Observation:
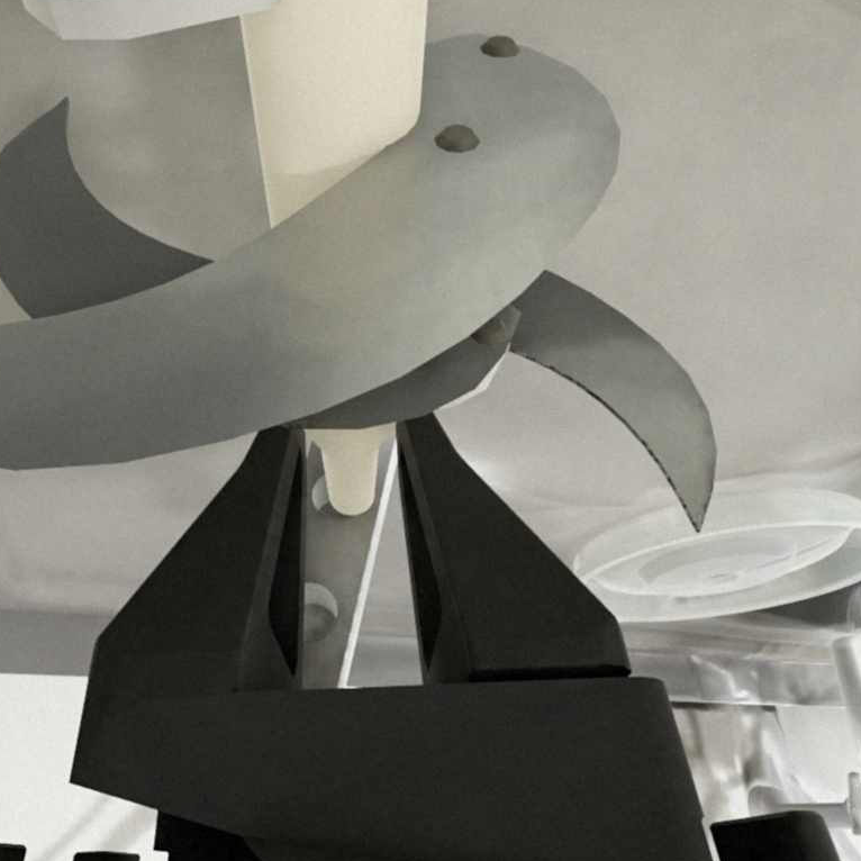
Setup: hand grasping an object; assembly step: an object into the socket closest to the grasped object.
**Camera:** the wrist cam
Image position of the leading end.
(351, 495)
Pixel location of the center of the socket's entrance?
(339, 494)
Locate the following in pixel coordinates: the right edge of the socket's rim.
(366, 494)
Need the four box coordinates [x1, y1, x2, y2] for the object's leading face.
[329, 477, 374, 515]
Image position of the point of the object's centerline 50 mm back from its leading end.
(346, 366)
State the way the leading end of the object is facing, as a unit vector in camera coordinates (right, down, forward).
[0.03, 0.53, 0.85]
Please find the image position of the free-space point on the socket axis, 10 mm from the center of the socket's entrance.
(338, 476)
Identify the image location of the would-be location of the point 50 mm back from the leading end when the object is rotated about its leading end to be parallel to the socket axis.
(352, 380)
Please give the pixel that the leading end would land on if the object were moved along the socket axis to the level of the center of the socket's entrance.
(351, 501)
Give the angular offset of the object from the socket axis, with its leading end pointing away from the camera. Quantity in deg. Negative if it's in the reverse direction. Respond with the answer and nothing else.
-4.0
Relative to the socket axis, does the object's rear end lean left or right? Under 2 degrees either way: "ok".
ok
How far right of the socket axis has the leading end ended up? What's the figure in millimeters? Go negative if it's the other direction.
3.4
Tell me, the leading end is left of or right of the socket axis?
Right
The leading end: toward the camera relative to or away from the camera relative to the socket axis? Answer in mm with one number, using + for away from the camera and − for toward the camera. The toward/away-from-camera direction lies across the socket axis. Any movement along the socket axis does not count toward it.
-2.0
